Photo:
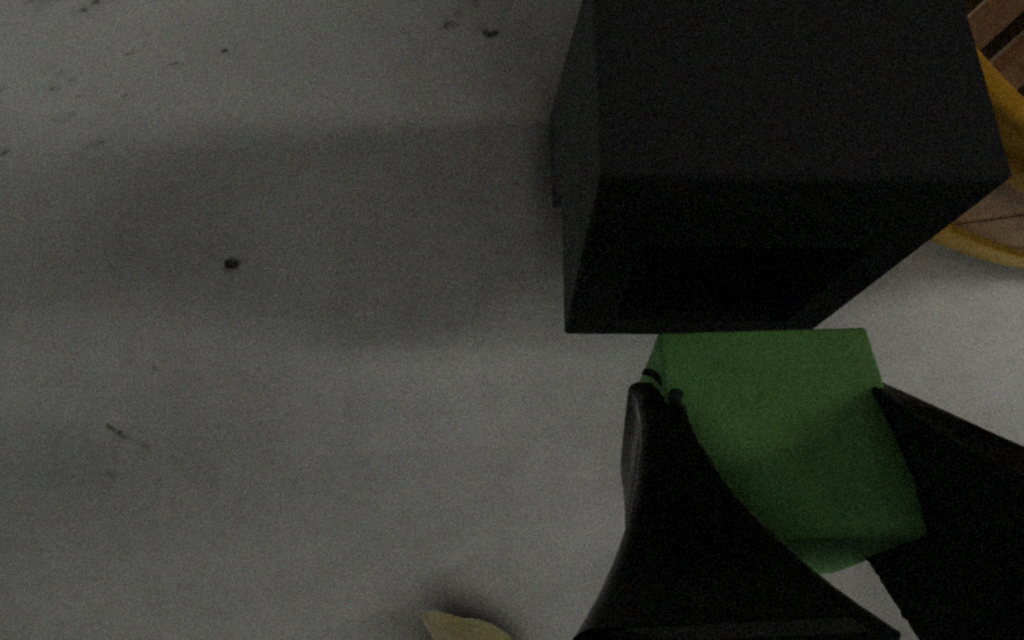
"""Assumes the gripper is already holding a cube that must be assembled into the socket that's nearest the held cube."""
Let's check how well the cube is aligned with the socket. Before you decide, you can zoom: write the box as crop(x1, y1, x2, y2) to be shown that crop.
crop(460, 100, 990, 630)
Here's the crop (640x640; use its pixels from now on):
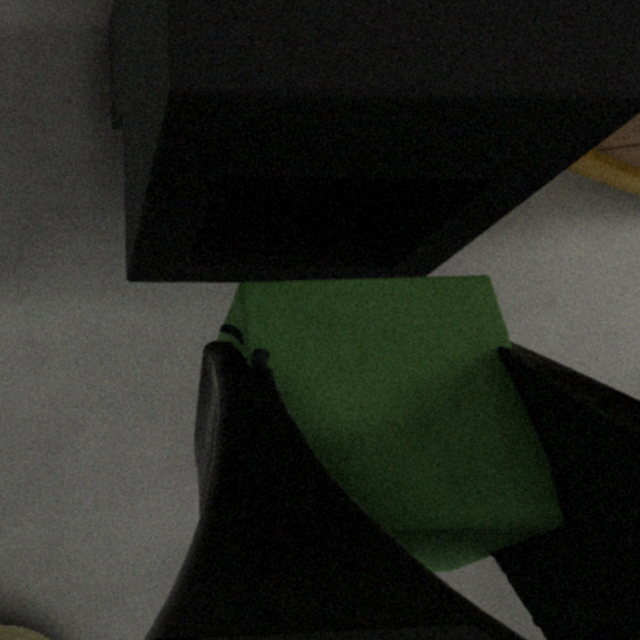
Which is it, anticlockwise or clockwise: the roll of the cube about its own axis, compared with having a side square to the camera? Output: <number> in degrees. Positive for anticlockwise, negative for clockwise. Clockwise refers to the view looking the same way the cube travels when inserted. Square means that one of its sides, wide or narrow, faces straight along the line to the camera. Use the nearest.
-21
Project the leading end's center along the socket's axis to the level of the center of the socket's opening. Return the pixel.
[318, 229]
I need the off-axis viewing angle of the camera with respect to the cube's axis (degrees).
67
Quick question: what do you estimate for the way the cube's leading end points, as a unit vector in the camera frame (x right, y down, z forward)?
[-0.04, -0.87, 0.49]
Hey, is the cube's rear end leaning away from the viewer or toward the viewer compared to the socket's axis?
Toward
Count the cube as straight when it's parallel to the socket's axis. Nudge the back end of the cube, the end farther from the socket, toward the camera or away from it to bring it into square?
Away from it
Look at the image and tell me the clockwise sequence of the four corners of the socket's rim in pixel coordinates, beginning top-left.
[222, 176], [498, 177], [395, 267], [184, 266]
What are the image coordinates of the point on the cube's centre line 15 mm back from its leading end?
[350, 421]
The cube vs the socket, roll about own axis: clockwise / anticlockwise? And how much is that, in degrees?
1° clockwise
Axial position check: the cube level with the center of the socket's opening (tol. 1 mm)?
No
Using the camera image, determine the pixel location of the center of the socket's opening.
[320, 228]
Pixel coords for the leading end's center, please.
[329, 328]
